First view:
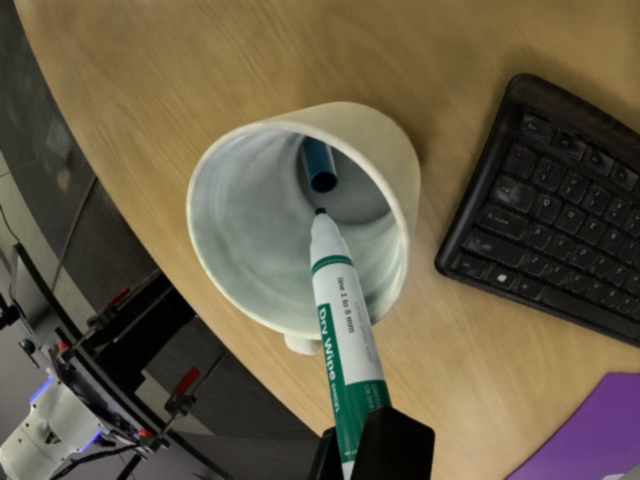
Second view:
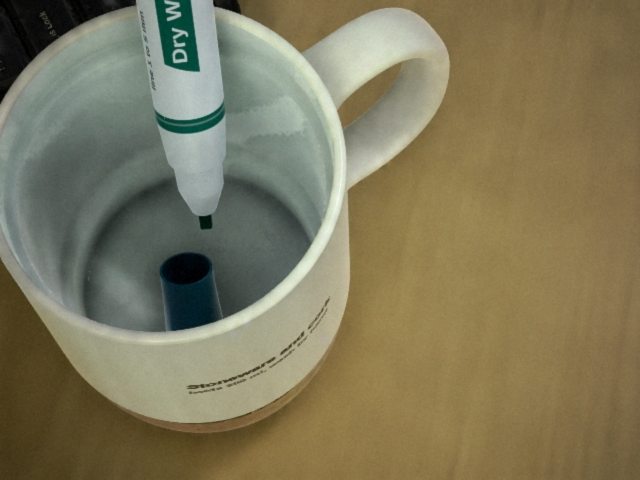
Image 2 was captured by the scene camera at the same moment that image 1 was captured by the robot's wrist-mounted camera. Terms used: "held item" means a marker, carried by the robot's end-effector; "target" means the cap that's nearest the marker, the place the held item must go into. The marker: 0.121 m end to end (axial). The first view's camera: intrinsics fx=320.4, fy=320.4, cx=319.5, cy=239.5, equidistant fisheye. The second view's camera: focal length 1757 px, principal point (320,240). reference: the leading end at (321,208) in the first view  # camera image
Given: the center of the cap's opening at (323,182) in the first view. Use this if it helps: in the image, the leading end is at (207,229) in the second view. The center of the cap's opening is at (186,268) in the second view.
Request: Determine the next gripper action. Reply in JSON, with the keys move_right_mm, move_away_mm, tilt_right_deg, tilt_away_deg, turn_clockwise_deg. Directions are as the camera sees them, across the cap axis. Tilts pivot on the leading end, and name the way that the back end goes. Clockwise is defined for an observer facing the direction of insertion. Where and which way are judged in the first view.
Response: {"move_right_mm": 4.3, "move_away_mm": -5.8, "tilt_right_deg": 0, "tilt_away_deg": 0, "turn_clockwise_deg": 0}

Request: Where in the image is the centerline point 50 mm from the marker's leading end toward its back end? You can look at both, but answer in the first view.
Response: (340,294)

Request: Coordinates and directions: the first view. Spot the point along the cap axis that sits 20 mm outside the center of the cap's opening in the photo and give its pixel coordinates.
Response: (330,208)

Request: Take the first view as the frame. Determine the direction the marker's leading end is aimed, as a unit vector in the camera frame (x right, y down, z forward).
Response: [-0.14, -0.73, 0.67]

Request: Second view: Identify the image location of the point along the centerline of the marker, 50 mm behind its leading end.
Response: (184,71)

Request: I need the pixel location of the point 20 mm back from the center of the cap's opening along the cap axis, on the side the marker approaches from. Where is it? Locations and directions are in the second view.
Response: (176,210)

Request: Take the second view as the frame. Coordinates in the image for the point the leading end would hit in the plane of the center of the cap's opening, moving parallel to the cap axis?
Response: (212,264)

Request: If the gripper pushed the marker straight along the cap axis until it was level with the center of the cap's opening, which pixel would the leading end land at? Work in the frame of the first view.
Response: (317,192)

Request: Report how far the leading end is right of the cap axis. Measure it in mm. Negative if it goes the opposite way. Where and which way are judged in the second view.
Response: 7.2

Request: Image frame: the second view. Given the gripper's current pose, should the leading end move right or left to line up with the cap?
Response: left
